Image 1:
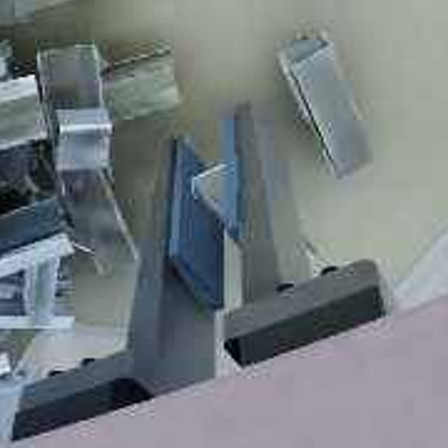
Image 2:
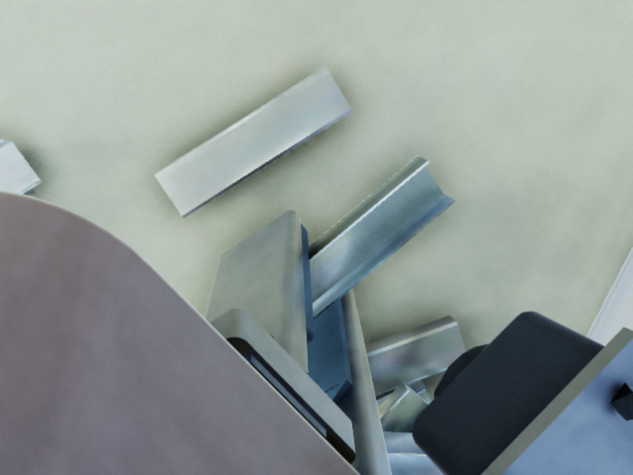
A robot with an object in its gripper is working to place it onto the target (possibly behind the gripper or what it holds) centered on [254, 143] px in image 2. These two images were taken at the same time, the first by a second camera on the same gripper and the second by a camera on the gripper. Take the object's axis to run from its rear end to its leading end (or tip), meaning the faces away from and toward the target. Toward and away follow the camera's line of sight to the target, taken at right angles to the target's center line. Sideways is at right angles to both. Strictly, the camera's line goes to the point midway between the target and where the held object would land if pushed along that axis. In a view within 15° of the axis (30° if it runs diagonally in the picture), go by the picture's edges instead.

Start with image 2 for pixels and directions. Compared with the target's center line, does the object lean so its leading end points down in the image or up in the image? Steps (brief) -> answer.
Leading end at [348, 244]
10 mm back along its center line: [362, 258]
If it were straight, that would be at [355, 252]
The difference has a component of 6.2 px down in the image
At about 4.43 px/mm, that's 6.2 / 4.43 = 1.4 mm
Its rear end leans asin(1.4 / 10) = 8° that way, so its leading end points up in the image
Answer: Up
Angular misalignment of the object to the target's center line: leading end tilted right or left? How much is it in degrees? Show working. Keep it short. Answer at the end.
Leading end at [348, 244]
10 mm back along its center line: [362, 258]
If it were straight, that would be at [355, 252]
The difference has a component of 6.8 px right
At about 4.45 px/mm, that's 6.8 / 4.45 = 1.5 mm
Its rear end leans asin(1.5 / 10) = 9° that way, so its leading end points left
Answer: 9 degrees left
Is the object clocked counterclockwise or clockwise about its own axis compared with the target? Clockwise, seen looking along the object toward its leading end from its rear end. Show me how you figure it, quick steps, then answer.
Across its leading end, its midline runs from [265, 313] to [430, 175]
Matched to the target, that would run from [257, 304] to [436, 185]
So it's rolled about 7° counterclockwise
Answer: Counterclockwise
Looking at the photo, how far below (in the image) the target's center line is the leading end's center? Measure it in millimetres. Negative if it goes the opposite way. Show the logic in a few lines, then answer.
Leading end at [348, 244], target at [254, 143]
Gap along the axis ≈ 11.5 mm
Pushed straight on, it lands at [339, 235]
Its miss has a component of 93.4 px down in the image
Scale that way ≈ 4.05 px/mm
Offset = 93.4 / 4.05 = 23.1 mm
Answer: 23.1
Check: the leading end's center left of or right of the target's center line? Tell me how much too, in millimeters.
20.9 mm right
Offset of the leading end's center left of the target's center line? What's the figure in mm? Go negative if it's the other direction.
-20.9
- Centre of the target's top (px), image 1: [336, 119]
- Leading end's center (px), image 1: [258, 214]
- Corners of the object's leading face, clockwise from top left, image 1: [189, 179], [235, 158], [314, 243], [276, 259]
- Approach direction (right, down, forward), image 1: [-0.36, -0.70, 0.62]
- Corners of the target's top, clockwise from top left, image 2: [153, 174], [326, 64], [354, 111], [184, 220]
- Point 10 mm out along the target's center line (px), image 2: [256, 145]
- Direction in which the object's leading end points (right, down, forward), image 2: [-0.28, -0.31, 0.91]
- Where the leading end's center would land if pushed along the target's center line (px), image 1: [243, 184]
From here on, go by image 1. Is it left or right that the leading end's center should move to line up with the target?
Right
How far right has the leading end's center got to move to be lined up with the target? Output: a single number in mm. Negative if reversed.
30.8
